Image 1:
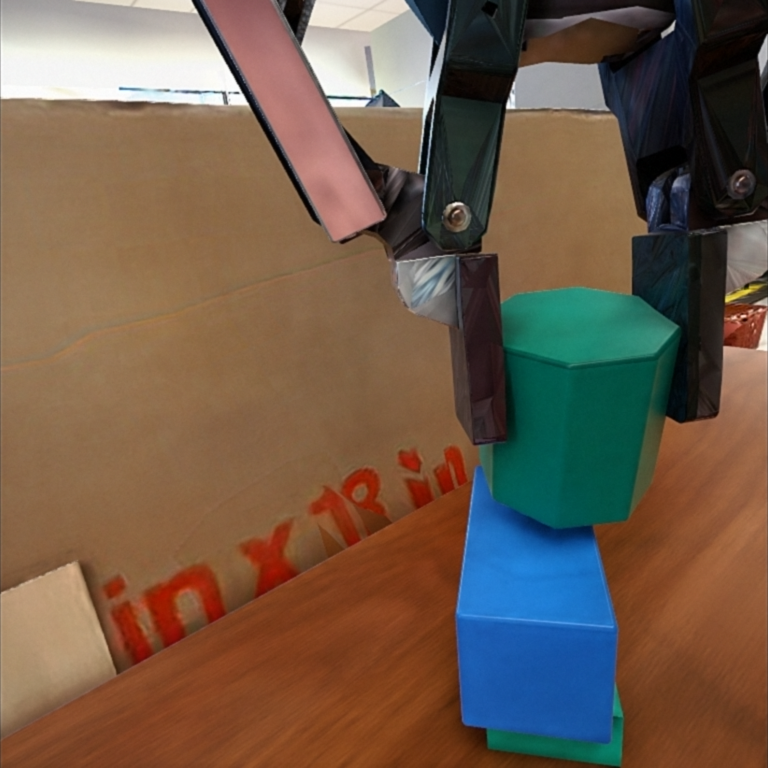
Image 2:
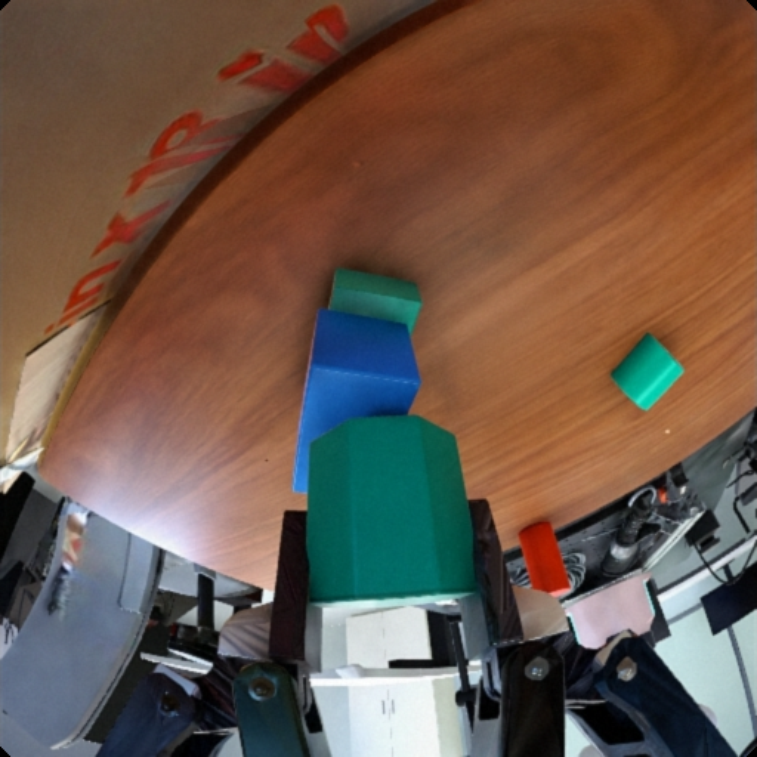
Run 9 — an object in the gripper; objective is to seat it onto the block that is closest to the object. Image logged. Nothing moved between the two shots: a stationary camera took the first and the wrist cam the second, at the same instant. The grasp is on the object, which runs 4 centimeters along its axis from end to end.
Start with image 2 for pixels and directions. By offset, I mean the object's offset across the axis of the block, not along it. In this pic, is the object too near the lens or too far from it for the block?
Too near
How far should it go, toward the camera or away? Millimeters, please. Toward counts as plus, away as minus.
-8.6 mm
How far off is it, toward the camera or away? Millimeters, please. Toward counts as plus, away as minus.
+8.6 mm
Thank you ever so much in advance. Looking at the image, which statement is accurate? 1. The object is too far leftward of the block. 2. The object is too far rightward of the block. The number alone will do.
2
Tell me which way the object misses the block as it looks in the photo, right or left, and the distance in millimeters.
Right, 10.4 millimeters
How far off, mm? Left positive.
-10.4 mm
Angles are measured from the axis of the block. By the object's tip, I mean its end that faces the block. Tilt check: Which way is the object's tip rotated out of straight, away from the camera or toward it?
The tip is rotated 11° toward the camera.
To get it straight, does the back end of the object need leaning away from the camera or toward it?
Toward the camera
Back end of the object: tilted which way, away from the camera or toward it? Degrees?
Away from the camera, 11°
